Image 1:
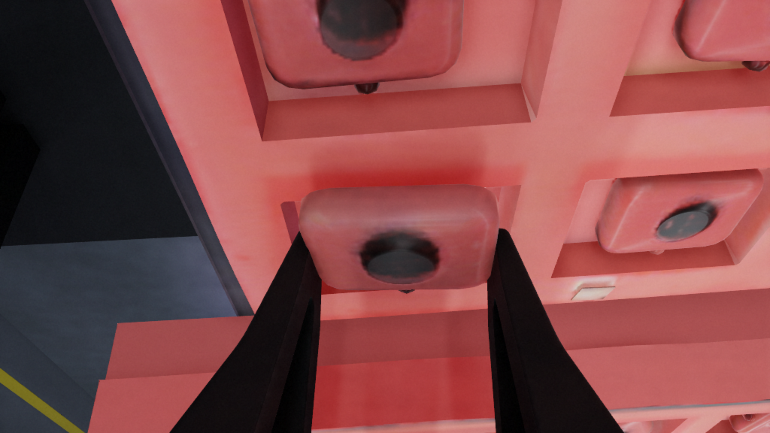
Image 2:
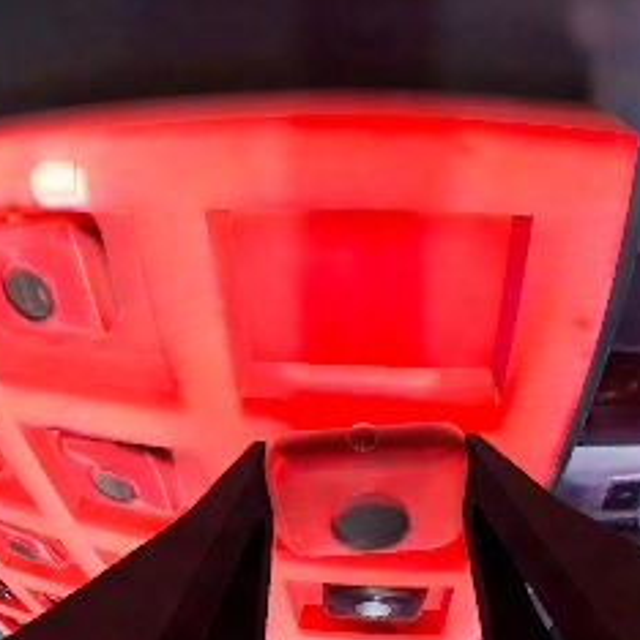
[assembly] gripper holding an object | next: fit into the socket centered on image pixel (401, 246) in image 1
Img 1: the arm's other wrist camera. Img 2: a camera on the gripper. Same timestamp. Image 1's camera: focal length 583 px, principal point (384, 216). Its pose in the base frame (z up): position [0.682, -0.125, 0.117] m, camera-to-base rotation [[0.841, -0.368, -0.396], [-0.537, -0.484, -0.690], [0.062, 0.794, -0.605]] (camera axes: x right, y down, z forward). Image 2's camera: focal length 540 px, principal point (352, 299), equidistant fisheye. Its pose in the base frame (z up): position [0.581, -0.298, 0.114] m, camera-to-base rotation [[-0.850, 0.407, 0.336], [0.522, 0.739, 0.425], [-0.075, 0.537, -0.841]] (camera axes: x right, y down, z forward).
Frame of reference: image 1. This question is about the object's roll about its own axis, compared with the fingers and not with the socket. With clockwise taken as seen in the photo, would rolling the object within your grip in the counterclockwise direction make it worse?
Yes
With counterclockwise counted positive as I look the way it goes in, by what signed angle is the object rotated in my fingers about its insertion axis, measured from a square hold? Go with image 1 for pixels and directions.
3°
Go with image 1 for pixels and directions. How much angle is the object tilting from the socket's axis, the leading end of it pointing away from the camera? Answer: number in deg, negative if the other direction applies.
-5
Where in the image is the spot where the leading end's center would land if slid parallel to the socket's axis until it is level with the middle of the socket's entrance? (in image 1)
(396, 171)
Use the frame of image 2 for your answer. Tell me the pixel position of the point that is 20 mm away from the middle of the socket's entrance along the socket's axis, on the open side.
(361, 382)
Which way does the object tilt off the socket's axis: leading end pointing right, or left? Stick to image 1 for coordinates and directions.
right
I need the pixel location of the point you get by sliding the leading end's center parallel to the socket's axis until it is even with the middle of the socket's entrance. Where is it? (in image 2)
(371, 428)
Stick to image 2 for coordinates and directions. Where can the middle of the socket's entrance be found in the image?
(367, 317)
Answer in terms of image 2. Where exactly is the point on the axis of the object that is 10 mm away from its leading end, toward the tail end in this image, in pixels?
(369, 516)
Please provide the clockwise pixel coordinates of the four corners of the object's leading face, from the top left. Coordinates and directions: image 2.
(260, 428), (465, 413), (457, 521), (286, 533)
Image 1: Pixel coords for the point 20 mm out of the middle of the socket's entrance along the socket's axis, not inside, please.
(407, 308)
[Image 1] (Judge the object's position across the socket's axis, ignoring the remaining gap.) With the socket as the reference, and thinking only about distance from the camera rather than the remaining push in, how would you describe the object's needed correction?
Further from the camera
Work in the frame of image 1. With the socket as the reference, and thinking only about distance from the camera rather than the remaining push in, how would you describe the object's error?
Closer to the camera than the target
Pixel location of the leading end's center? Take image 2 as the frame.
(367, 481)
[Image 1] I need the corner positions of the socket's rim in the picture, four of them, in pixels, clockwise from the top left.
(278, 201), (522, 184), (499, 281), (305, 295)
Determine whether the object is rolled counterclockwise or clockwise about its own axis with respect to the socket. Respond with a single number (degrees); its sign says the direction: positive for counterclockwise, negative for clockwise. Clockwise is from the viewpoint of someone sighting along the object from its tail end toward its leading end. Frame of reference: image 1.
4
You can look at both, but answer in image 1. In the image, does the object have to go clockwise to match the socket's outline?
Yes.
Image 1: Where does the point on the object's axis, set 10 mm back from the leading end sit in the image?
(400, 266)
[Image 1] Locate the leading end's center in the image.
(401, 226)
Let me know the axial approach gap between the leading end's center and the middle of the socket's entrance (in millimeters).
17
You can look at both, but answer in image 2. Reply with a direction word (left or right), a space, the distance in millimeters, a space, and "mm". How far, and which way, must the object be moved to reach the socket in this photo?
left 3 mm
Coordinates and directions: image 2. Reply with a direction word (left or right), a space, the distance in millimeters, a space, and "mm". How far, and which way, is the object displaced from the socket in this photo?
right 3 mm
